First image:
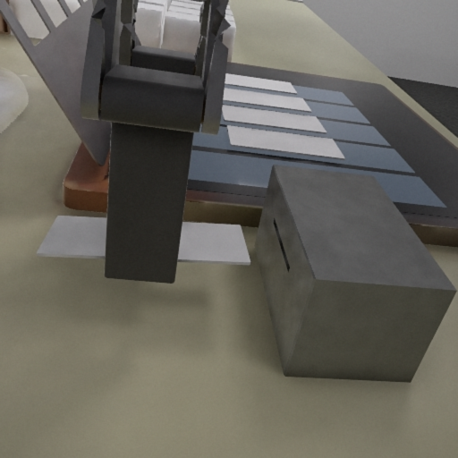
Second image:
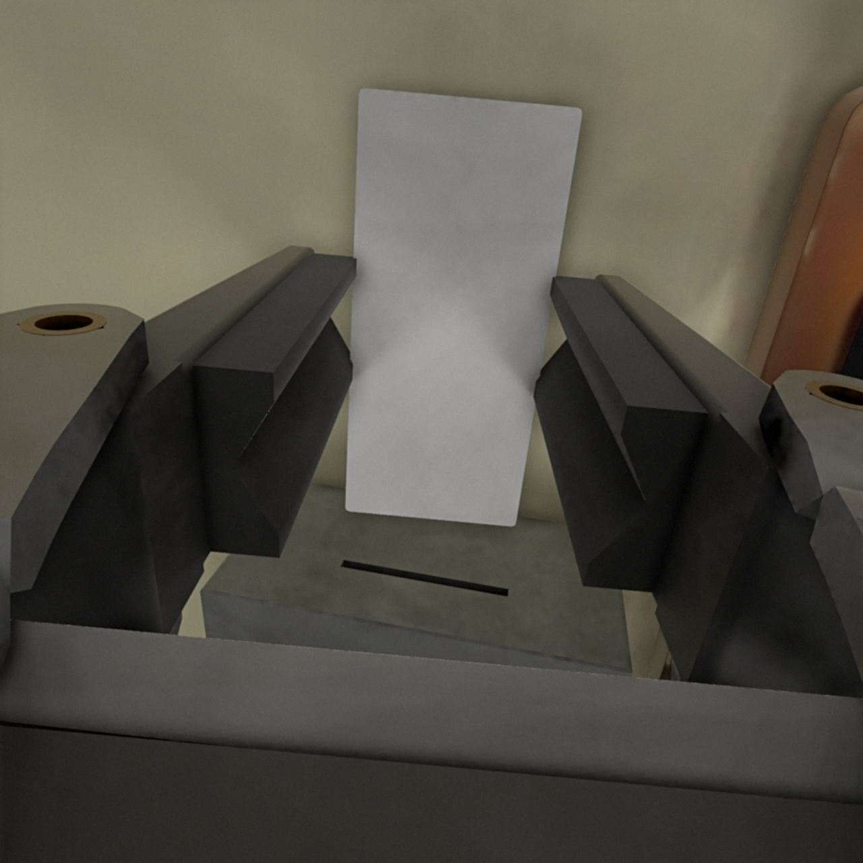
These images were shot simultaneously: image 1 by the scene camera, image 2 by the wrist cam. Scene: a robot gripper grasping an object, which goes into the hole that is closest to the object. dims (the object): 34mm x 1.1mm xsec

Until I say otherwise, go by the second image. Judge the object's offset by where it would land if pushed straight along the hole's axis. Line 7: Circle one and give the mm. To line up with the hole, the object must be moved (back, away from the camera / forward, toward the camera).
Forward, toward the camera, 1.7 mm

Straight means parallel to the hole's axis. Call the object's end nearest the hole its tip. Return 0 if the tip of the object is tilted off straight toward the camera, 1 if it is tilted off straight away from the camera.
0

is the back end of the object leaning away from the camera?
yes

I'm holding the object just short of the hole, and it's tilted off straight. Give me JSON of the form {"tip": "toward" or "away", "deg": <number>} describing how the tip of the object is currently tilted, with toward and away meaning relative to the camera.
{"tip": "toward", "deg": 3}

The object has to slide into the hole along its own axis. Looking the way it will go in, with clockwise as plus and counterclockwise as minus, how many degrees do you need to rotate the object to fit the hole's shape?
+8°

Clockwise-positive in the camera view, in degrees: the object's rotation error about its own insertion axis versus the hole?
-8°

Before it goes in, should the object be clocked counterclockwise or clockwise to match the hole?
clockwise
